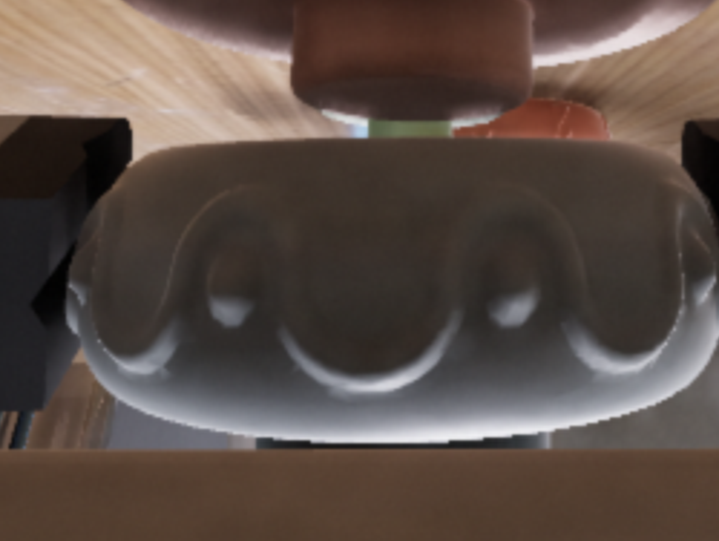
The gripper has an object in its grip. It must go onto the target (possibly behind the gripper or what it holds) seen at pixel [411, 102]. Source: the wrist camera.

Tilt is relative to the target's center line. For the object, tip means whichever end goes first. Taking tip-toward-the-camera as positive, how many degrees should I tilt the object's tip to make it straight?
-5 degrees

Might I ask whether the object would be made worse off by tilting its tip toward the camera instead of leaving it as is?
Yes

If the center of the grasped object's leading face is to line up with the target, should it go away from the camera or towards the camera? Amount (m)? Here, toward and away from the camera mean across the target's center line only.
towards, 0.0047 m

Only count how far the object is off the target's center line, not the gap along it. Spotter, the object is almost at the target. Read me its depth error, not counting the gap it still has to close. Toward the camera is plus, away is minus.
-4.7 mm

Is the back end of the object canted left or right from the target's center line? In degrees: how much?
right, 1 degree

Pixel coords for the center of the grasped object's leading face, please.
[406, 149]

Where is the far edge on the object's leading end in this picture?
[406, 158]

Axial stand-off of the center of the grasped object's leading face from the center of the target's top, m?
0.0037 m

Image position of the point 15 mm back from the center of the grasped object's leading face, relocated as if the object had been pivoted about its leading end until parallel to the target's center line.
[400, 334]

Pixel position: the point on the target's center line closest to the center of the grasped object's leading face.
[410, 142]

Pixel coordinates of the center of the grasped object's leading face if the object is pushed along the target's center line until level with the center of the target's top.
[407, 110]
